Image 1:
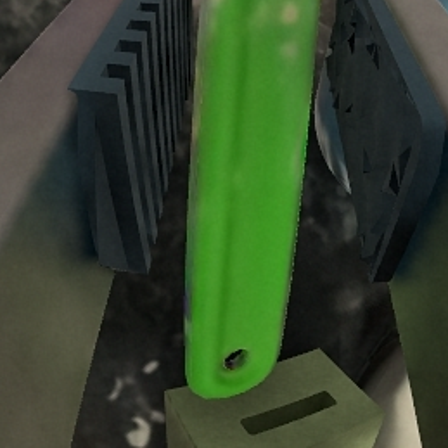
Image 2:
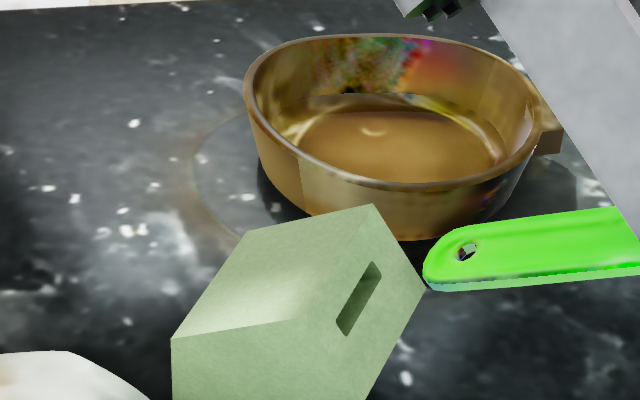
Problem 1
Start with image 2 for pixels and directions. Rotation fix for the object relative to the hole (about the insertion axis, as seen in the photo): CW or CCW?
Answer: CW
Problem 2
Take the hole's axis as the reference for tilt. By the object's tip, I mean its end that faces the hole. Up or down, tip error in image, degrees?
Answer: Up 3°
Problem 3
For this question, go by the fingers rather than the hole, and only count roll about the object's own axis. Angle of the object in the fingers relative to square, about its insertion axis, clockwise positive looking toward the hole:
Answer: -33°
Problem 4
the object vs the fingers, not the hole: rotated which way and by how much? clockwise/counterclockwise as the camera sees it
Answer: counterclockwise, 33°
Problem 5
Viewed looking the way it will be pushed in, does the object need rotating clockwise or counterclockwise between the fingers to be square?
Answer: clockwise
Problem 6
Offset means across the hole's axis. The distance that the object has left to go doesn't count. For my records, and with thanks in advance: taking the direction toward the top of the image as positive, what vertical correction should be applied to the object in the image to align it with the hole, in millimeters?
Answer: -5.6 mm
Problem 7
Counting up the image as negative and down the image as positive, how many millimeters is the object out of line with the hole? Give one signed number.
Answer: -5.6 mm
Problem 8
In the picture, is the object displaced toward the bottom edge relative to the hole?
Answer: No
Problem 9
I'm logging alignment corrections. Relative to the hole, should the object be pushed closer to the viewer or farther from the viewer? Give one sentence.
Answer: It should be pushed closer to the viewer.
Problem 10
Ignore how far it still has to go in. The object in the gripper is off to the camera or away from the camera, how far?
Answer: Away from the camera, 12.4 mm.
